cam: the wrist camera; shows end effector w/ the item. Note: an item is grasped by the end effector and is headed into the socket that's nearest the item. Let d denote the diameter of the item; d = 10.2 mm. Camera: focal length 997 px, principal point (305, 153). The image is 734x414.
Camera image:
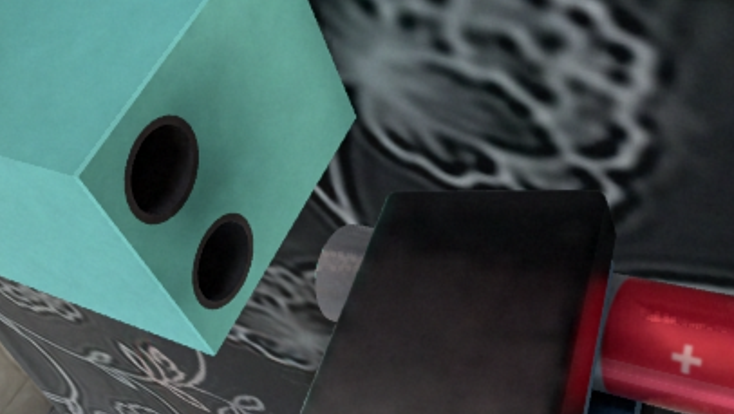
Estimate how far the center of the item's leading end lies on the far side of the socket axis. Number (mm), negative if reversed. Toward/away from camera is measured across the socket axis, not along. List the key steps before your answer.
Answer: Leading end at (339, 271), socket at (163, 170)
Gap along the axis ≈ 28.0 mm
Pushed straight in, it lands at (140, 212)
Its miss has a component of 10.1 px closer to the camera
Scale that way ≈ 5.32 px/mm
Offset = 10.1 / 5.32 = 1.9 mm
So: -1.9
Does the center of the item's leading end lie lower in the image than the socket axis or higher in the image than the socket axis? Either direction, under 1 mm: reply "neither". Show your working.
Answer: Leading end at (339, 271), socket at (163, 170)
Gap along the axis ≈ 28.0 mm
Pushed straight in, it lands at (140, 212)
Its miss has a component of 47.3 px down in the image
Scale that way ≈ 8.33 px/mm
Offset = 47.3 / 8.33 = 5.7 mm
So: lower
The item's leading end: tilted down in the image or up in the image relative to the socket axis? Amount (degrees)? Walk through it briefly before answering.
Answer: Leading end at (339, 271)
30 mm back along its center line: (620, 334)
If it were straight, that would be at (626, 356)
The difference has a component of 19.7 px up in the image
At about 11.45 px/mm, that's 19.7 / 11.45 = 1.7 mm
Its back end leans asin(1.7 / 30) = 3° that way, so its leading end points down in the image
So: down, 3 degrees
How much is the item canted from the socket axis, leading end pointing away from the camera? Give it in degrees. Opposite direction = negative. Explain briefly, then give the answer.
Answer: If it were straight, the item would be seen about 62° from end-on
It's seen about 56° from end-on
Its back end leans 62 - 56 = 6° closer to the camera, so its leading end points farther from the camera
So: +6
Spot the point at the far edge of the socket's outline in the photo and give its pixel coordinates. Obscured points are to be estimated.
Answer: (190, 178)
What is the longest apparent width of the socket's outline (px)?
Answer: 93 px
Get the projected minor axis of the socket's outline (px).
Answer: 59 px
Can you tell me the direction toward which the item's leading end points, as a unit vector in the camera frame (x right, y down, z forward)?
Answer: [-0.79, -0.11, 0.61]
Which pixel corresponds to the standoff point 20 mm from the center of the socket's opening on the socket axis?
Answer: (299, 205)
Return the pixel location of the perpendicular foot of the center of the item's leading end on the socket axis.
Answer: (362, 221)
